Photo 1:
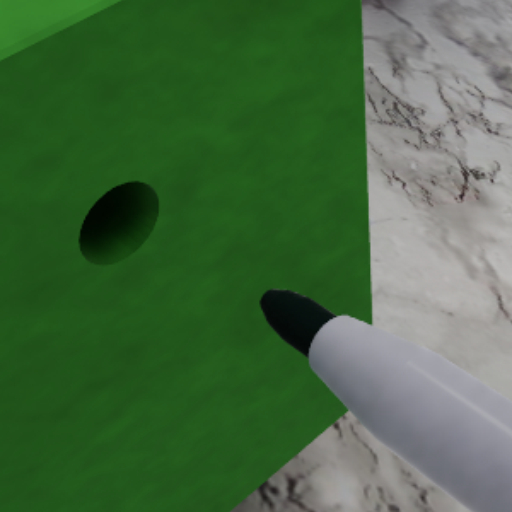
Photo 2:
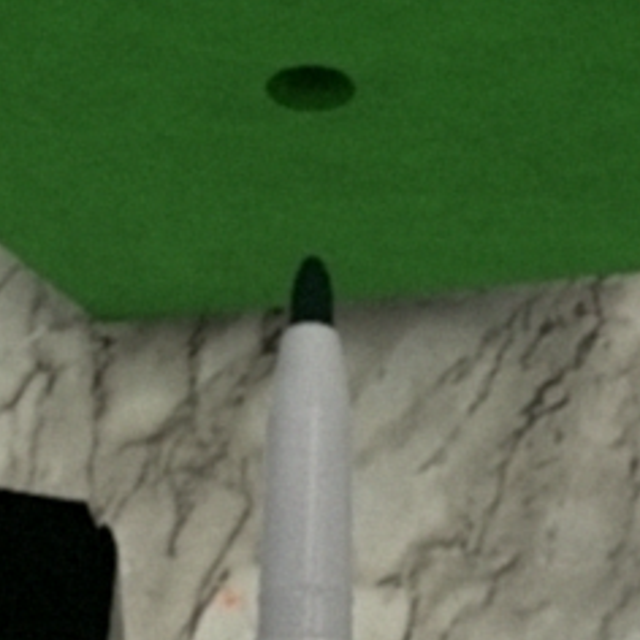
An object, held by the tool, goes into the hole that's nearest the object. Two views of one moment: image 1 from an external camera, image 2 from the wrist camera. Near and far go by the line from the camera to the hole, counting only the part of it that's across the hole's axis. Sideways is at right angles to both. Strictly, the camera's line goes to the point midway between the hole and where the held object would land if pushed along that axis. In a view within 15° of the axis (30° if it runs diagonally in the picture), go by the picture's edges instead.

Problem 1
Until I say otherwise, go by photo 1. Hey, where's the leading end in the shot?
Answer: (263, 295)
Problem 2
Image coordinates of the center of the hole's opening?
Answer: (120, 223)
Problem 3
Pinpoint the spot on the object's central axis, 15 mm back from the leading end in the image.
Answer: (381, 378)
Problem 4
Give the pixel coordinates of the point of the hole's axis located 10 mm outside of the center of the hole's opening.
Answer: (181, 272)
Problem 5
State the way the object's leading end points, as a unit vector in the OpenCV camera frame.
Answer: [-0.73, -0.39, 0.55]
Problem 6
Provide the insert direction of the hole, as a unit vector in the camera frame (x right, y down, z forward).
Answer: [-0.73, -0.45, 0.51]
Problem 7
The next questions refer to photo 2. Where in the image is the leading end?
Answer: (313, 254)
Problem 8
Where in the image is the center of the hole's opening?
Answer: (310, 89)
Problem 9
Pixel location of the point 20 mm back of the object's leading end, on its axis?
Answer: (308, 440)
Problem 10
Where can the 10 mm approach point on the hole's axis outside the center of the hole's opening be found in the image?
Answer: (310, 174)
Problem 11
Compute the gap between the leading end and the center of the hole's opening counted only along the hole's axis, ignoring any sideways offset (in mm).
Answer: 20.8
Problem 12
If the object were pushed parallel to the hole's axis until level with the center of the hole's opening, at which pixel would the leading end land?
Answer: (314, 69)
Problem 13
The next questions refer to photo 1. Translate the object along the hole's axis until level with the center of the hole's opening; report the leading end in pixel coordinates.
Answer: (126, 189)
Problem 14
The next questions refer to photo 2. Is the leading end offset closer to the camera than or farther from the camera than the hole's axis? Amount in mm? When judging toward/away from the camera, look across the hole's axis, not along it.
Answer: 4.0 mm closer
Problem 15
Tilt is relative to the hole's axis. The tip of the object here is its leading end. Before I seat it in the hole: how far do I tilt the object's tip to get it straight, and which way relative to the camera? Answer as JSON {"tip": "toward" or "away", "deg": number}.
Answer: {"tip": "toward", "deg": 4}
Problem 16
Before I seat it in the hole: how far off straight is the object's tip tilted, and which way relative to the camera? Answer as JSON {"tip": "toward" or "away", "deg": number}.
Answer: {"tip": "away", "deg": 4}
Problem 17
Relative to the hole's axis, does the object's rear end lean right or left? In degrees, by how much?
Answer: 1° left
